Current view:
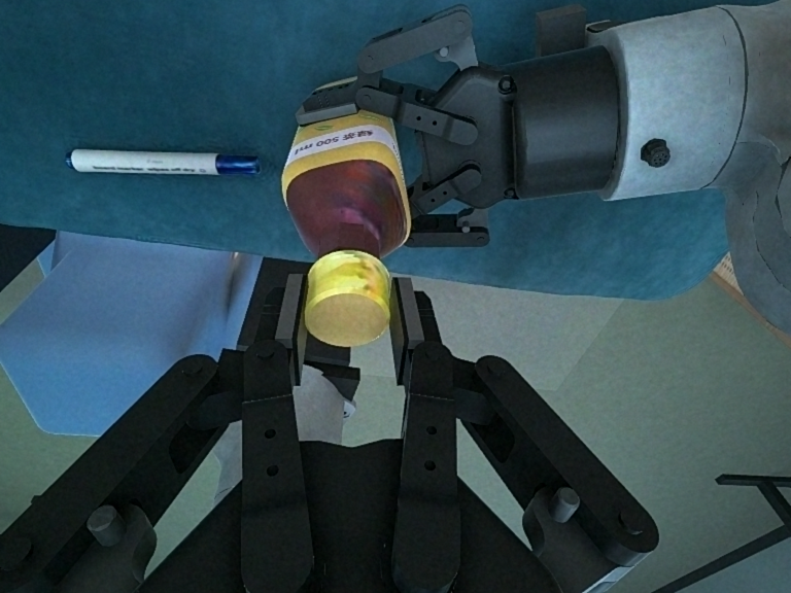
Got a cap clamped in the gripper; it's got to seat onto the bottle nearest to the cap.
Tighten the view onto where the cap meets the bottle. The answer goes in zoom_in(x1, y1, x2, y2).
zoom_in(290, 170, 440, 320)
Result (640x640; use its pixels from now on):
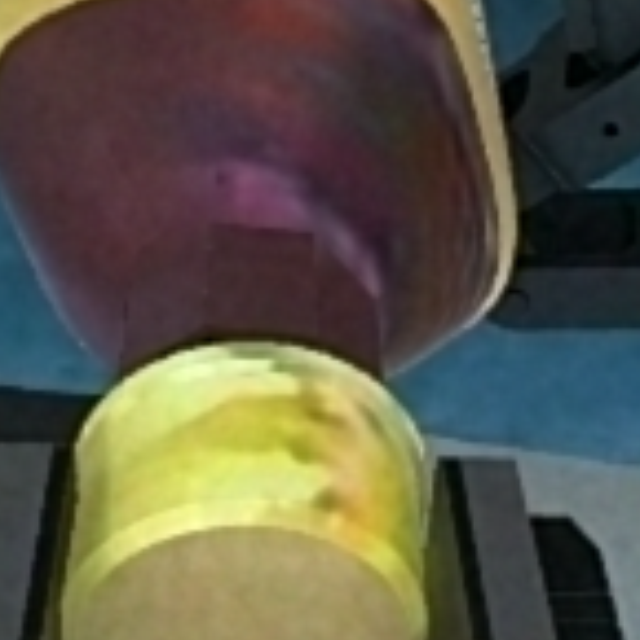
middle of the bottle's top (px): (248, 439)
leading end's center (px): (251, 480)
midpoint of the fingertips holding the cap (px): (255, 572)
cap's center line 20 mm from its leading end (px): (250, 625)
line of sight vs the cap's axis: 39°
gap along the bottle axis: 8 mm
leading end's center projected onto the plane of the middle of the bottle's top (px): (253, 427)
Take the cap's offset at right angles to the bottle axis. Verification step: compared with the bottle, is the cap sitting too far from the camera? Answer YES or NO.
NO
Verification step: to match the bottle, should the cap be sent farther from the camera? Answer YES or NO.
YES
